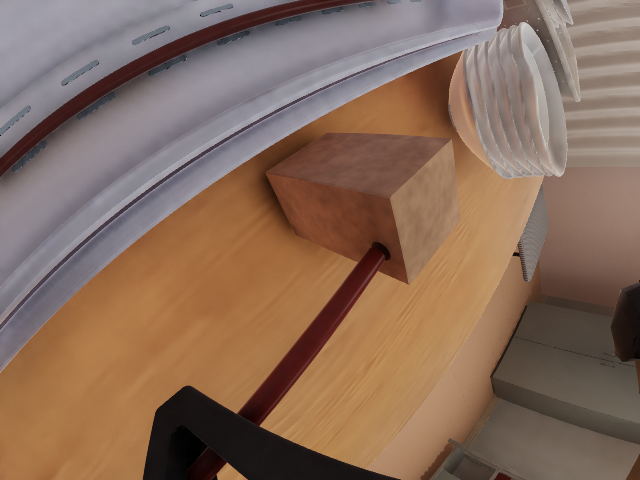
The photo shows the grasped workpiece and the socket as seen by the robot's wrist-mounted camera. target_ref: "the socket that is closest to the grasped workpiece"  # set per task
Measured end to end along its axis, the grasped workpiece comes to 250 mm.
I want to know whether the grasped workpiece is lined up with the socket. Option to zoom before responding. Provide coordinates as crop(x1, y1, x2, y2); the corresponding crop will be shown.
crop(290, 210, 410, 330)
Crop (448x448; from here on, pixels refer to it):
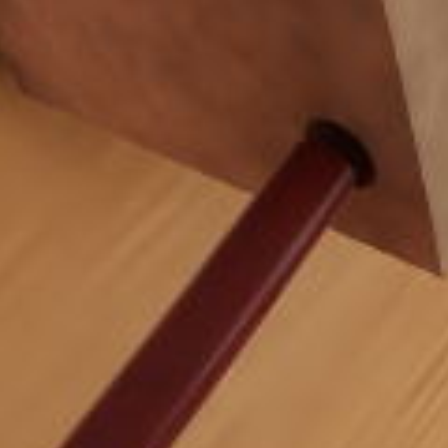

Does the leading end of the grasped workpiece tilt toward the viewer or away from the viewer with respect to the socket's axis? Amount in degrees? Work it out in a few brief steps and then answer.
If it were straight, the grasped workpiece would be seen about 61° from end-on
It's seen about 54° from end-on
Its back end leans 61 - 54 = 7° toward the viewer, so its leading end points away from the viewer
=> Away, 7°

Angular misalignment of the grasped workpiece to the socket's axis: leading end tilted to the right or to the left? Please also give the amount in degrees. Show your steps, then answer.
Leading end at (322, 167)
20 mm back along its center line: (198, 338)
If it were straight, that would be at (166, 326)
The difference has a component of 31.1 px to the right
At about 12.76 px/mm, that's 31.1 / 12.76 = 2.4 mm
Its back end leans asin(2.4 / 20) = 7° that way, so its leading end points to the left
=> Left, 7°

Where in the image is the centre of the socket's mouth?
(339, 153)

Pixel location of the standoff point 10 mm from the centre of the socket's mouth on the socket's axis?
(267, 228)

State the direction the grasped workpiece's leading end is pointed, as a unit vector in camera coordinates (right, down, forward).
[0.58, -0.63, 0.52]

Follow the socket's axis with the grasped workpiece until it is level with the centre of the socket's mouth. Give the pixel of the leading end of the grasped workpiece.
(339, 150)
